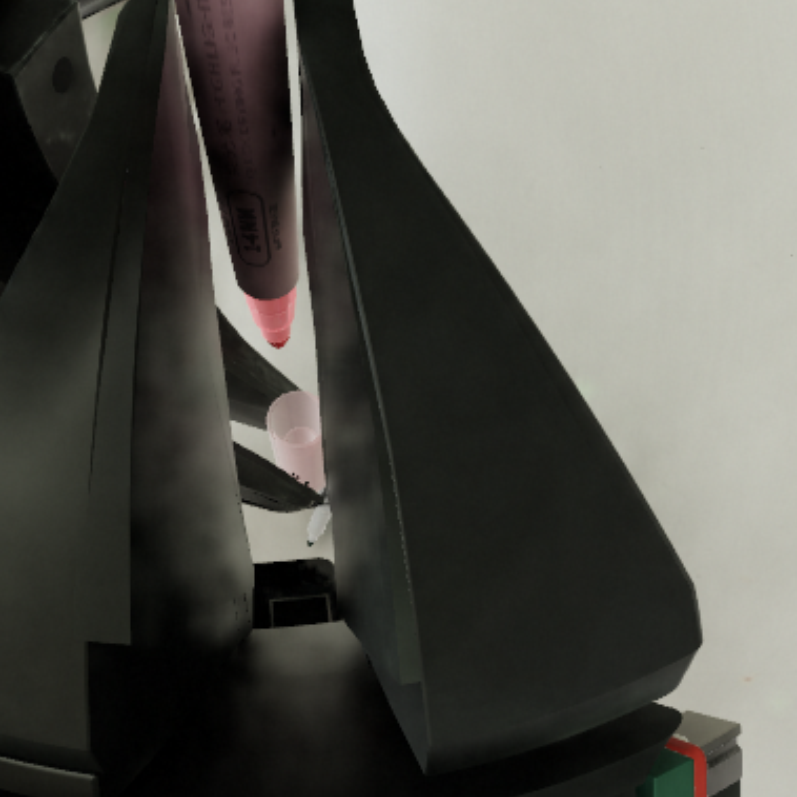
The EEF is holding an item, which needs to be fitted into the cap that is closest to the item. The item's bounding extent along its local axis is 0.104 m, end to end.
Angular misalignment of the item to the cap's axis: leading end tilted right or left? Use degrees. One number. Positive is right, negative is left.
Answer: 0
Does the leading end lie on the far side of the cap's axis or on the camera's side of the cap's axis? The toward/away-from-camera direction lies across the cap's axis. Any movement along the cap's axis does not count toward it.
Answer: far side
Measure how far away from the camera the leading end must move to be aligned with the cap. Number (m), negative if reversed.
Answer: -0.0169
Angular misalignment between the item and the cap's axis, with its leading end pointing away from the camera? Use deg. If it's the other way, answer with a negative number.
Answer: 0
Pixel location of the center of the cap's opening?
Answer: (298, 418)
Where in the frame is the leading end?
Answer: (277, 345)
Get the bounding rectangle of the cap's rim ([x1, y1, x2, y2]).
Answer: [271, 394, 325, 444]
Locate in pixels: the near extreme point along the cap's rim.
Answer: (302, 444)
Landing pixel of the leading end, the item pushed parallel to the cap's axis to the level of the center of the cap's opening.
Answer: (278, 347)
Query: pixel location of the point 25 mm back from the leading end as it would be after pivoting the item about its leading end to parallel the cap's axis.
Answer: (267, 279)
